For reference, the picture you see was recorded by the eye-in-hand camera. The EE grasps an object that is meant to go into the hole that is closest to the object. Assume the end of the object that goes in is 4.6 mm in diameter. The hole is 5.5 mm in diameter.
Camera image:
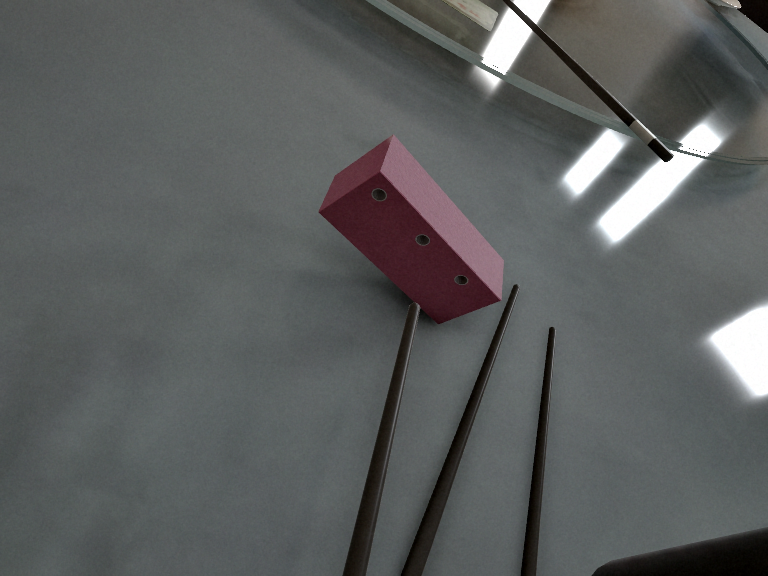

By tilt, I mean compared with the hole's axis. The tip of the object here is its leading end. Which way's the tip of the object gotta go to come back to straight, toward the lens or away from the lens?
Toward
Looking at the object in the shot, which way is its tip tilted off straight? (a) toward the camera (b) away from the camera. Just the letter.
b
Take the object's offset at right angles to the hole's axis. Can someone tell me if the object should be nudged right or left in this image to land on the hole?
It should be nudged left.
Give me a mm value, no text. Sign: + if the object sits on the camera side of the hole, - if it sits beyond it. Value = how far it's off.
-3
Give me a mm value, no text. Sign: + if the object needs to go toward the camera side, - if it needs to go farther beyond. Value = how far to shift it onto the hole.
3
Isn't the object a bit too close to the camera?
No
